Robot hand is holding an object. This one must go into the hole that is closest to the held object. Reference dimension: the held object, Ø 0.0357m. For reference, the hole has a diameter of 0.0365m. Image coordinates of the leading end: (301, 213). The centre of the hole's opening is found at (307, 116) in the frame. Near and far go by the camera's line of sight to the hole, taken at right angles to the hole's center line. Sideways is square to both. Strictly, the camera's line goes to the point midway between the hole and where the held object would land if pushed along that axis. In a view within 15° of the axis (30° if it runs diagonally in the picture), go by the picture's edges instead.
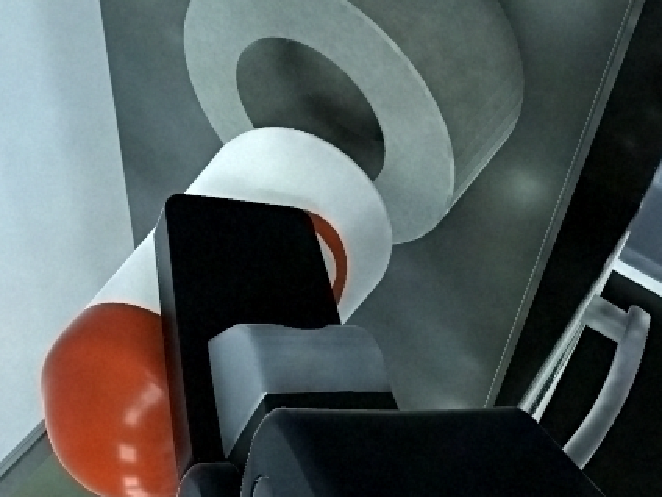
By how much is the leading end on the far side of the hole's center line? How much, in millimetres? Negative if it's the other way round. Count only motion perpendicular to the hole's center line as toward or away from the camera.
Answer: -9
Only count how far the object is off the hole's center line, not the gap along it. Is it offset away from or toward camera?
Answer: Toward
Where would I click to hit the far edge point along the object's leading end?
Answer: (250, 261)
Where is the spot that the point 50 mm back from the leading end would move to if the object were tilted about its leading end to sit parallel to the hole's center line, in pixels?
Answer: (93, 430)
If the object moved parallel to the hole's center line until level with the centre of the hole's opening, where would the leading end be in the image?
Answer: (371, 140)
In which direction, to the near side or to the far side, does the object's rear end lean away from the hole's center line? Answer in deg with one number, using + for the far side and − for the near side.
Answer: -16
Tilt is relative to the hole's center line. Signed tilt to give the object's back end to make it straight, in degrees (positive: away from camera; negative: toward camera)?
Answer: +16°
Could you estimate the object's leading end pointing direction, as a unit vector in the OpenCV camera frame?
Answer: [0.42, -0.43, 0.80]
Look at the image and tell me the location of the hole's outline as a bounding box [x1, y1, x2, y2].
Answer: [236, 37, 385, 190]
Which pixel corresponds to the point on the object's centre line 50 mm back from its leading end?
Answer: (134, 411)
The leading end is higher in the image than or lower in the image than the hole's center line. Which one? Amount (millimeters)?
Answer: lower, 12 mm
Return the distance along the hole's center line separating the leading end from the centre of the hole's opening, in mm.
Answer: 22 mm
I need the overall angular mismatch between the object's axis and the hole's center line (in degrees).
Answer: 16 degrees
